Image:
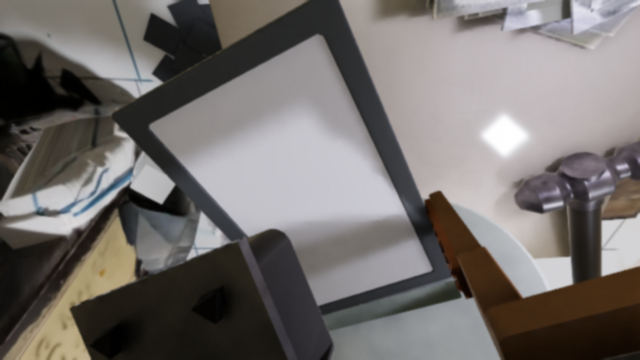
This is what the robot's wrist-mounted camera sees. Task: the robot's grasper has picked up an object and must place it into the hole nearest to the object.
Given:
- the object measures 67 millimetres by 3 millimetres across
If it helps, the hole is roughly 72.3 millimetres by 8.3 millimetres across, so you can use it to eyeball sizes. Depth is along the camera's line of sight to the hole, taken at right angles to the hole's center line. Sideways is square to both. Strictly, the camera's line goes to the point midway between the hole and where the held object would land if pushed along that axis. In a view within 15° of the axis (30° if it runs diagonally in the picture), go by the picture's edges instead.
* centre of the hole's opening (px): (374, 310)
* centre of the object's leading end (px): (375, 297)
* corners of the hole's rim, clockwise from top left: (300, 320), (455, 279), (462, 297), (299, 338)
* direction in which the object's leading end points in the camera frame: [0.45, 0.71, 0.54]
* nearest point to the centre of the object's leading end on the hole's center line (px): (371, 306)
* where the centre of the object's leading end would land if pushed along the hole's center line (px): (378, 301)

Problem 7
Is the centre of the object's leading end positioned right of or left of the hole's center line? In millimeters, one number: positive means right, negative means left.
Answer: 4

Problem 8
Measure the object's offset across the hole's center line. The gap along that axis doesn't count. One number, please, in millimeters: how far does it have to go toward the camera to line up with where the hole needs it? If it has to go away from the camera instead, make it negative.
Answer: +2 mm

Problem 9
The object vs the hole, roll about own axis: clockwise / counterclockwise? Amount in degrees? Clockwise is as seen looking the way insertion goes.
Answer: counterclockwise, 2°
